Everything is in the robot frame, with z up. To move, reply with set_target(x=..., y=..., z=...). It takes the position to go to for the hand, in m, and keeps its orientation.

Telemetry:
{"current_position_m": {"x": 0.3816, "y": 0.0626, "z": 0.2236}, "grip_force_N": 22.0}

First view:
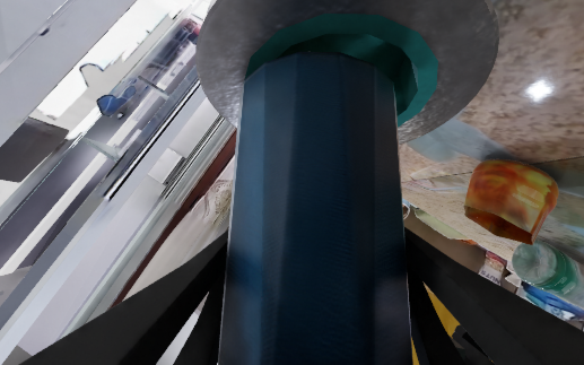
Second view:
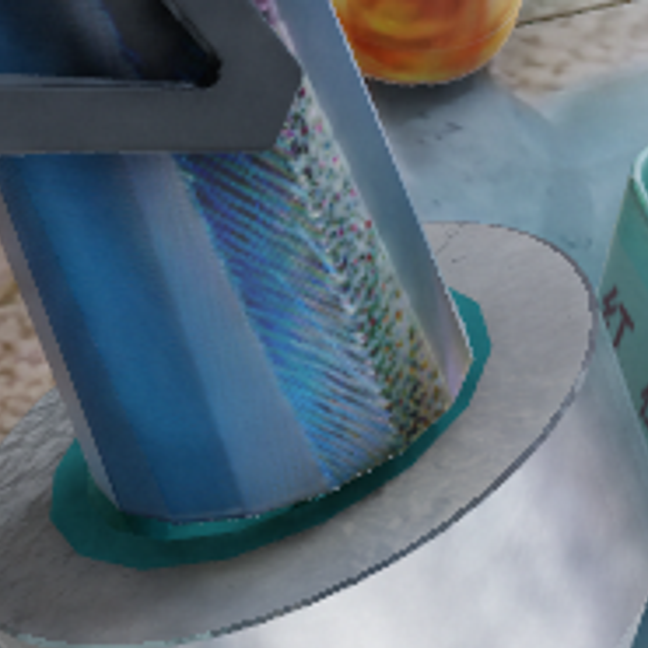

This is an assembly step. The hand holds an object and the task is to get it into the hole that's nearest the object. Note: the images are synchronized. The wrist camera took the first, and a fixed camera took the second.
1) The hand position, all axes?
{"x": 0.3816, "y": 0.0626, "z": 0.2236}
